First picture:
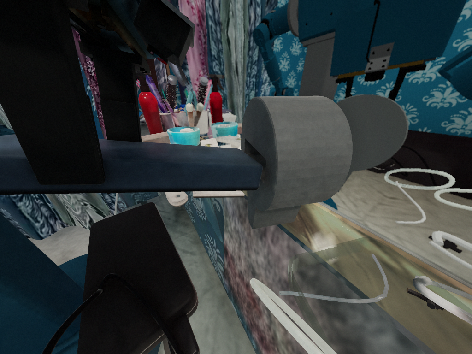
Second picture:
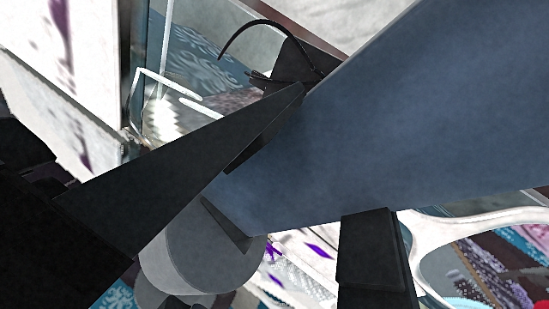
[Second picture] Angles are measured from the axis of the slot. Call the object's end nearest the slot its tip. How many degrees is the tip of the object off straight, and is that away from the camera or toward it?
10°, away from the camera
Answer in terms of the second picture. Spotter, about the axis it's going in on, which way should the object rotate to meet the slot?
Clockwise
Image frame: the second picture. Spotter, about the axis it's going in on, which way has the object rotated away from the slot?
Counterclockwise
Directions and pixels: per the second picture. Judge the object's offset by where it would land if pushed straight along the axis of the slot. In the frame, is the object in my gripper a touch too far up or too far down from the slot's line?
up
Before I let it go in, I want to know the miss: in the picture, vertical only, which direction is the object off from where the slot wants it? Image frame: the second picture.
Up
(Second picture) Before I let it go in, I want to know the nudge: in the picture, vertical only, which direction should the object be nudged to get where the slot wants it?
Down
